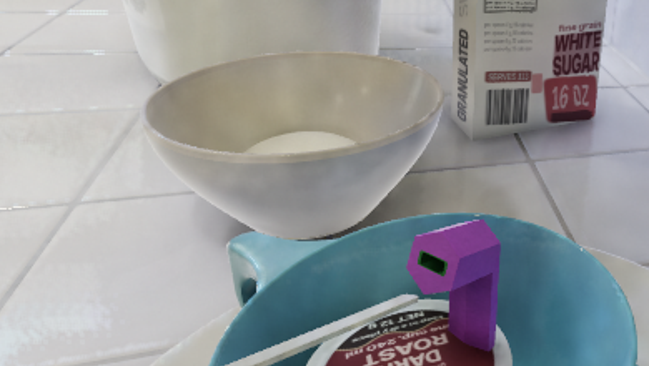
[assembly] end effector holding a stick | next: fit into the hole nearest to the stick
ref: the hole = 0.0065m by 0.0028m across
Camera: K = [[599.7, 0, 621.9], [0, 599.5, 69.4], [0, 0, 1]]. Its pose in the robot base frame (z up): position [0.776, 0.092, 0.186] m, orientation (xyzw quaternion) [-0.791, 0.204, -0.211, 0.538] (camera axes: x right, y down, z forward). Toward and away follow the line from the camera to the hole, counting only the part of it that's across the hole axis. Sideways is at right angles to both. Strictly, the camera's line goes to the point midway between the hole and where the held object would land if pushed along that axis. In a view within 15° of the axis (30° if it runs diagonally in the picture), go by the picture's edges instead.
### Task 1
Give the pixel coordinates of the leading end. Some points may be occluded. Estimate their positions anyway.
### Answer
(411, 297)
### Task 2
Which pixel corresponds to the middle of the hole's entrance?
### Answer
(432, 263)
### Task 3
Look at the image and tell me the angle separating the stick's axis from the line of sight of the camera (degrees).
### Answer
47°
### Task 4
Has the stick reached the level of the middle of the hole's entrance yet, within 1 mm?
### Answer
Yes
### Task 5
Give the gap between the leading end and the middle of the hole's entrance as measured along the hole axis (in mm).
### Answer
1 mm
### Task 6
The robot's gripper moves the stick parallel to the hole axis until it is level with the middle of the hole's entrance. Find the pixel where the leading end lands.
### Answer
(413, 297)
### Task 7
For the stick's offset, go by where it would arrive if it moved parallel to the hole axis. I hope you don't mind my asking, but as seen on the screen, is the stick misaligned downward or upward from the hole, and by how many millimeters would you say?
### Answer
Downward, 5 mm
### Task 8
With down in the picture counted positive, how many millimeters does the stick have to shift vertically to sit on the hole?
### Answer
-5 mm
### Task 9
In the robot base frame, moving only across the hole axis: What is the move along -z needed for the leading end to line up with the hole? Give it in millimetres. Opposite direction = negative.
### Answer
-8
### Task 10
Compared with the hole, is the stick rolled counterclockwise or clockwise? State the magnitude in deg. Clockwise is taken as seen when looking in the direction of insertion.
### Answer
Counterclockwise, 19°
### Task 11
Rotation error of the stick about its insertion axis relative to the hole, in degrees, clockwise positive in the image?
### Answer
-19
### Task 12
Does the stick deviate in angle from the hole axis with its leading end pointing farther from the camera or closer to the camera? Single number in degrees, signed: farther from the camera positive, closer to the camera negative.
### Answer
-5
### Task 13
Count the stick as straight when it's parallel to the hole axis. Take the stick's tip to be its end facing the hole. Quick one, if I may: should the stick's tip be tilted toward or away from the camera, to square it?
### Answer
Away
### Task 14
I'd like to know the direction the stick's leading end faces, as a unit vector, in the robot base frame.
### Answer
[0.85, 0.44, -0.29]
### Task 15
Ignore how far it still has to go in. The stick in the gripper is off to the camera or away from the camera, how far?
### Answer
Away from the camera, 8 mm.
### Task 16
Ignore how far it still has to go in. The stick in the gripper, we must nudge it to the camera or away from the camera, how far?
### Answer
To the camera, 8 mm.
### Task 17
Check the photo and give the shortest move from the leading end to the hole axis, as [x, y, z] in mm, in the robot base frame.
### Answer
[3.9, -0.7, 8.5]
